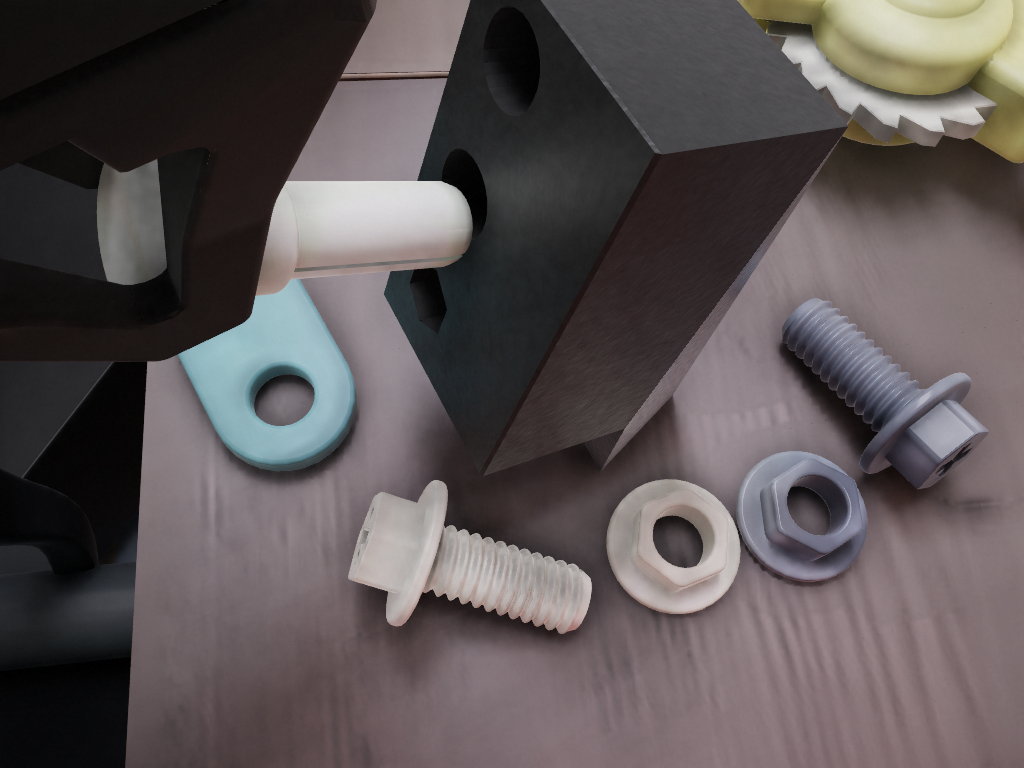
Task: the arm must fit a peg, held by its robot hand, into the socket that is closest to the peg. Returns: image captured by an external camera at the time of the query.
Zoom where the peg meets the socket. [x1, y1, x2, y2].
[180, 20, 570, 410]
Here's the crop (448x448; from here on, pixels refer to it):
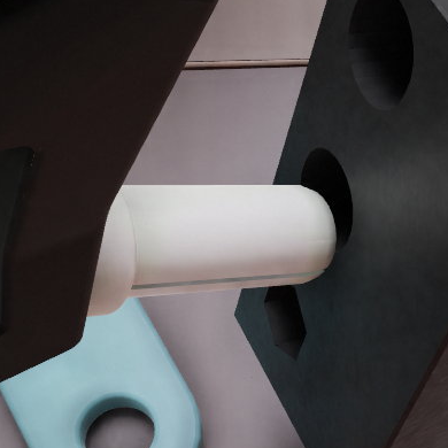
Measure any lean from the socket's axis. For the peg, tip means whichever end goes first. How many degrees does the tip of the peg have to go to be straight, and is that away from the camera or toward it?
12°, toward the camera
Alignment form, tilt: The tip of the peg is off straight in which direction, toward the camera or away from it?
The tip is off straight by 12° away from the camera.
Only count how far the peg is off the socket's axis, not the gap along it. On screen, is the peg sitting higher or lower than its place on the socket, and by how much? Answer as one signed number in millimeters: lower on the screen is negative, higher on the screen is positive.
-4.5 mm
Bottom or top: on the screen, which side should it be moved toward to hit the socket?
top
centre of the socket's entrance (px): (325, 200)
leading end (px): (312, 233)
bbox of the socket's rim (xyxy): [300, 147, 353, 252]
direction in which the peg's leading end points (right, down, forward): [0.72, -0.15, 0.67]
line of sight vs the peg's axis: 50°
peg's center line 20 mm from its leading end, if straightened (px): (189, 255)
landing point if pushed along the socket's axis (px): (330, 230)
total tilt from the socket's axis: 13°
